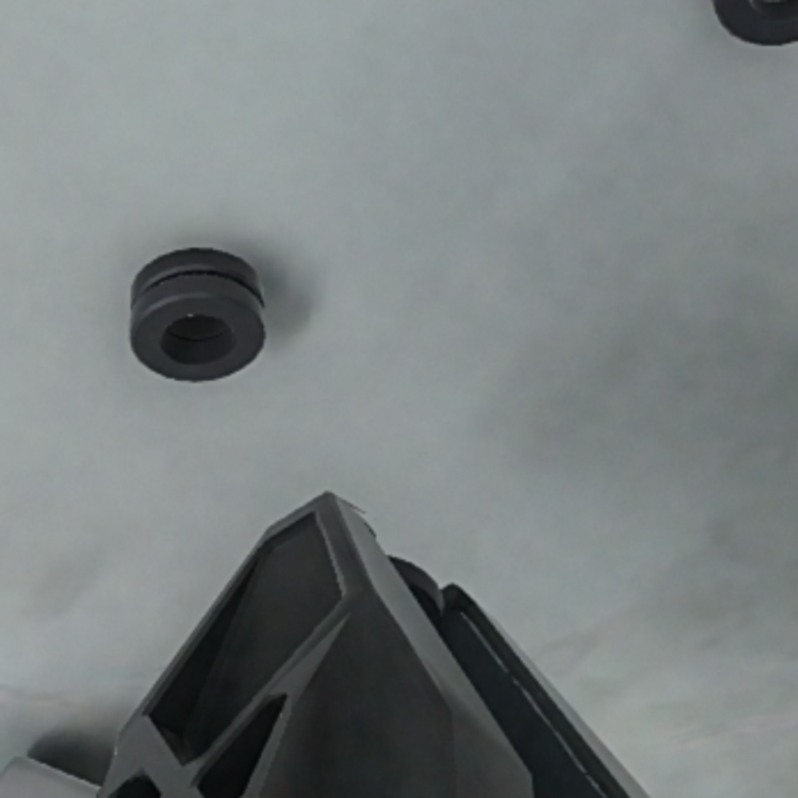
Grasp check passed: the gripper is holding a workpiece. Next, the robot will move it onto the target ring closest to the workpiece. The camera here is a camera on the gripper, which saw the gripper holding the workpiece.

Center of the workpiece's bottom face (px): [376, 596]
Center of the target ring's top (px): [198, 341]
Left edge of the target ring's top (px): [129, 347]
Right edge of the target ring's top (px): [266, 334]
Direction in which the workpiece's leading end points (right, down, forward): [0.06, -0.68, 0.73]
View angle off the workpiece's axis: 50°
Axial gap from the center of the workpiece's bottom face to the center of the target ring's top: 0.0156 m
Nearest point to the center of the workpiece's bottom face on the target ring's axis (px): [209, 523]
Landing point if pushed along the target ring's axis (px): [352, 422]
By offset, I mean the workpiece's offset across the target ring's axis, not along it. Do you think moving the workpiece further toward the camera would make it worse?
No
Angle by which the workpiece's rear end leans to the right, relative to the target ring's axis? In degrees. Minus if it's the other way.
-11
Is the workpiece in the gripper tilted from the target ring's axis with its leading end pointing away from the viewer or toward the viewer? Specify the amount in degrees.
8° away
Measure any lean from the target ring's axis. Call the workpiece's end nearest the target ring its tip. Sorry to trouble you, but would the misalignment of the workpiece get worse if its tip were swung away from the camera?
Yes
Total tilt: 14°
